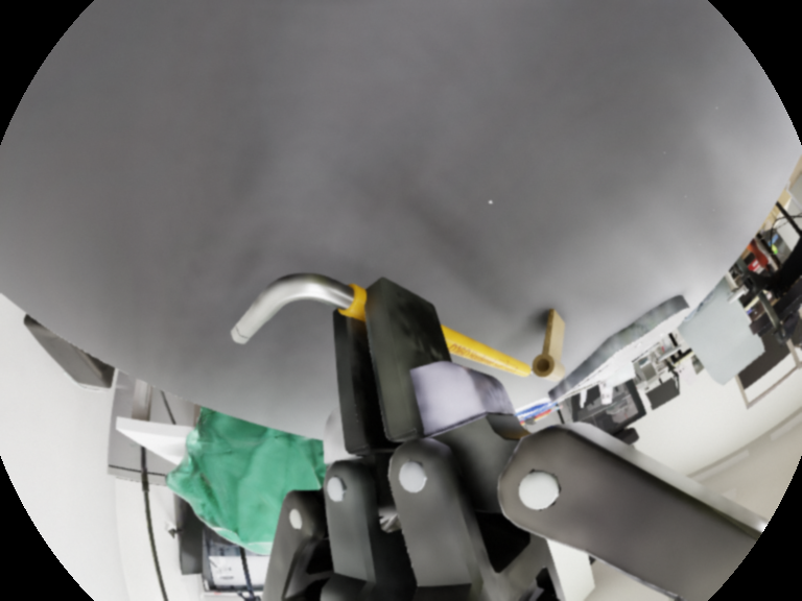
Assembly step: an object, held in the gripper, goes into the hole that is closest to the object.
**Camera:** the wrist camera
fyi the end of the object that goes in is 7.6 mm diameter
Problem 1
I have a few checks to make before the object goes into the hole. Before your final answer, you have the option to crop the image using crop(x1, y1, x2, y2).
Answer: crop(490, 330, 600, 440)
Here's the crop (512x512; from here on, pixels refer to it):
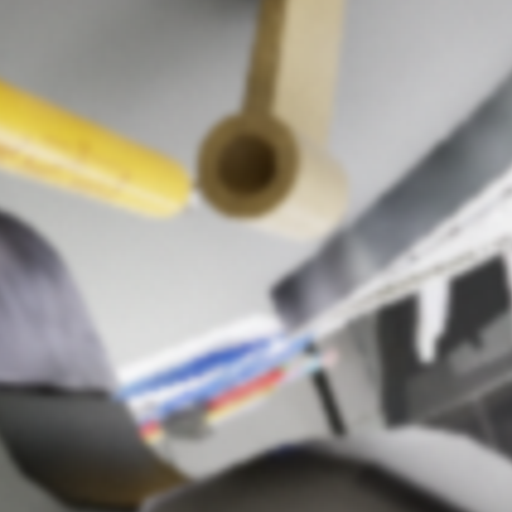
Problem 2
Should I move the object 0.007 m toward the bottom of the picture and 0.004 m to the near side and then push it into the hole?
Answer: Not yet. That move goes the wrong way. Move the object 0.007 m toward the top of the picture and 0.004 m to the near side. Then guide it straight in.
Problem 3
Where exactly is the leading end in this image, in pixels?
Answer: (187, 197)
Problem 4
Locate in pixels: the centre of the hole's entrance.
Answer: (246, 164)
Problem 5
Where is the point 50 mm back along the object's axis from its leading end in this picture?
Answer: (49, 144)
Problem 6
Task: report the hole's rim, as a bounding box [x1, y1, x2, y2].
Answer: [217, 133, 276, 196]
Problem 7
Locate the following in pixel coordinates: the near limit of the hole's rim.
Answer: (274, 176)
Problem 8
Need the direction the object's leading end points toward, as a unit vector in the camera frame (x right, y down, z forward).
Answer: [0.65, 0.31, 0.69]
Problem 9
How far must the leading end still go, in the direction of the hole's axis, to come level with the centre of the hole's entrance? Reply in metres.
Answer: 0.008 m
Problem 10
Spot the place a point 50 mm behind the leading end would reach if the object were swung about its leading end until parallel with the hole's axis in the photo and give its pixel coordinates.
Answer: (46, 147)
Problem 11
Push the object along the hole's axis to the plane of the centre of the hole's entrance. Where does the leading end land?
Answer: (204, 203)
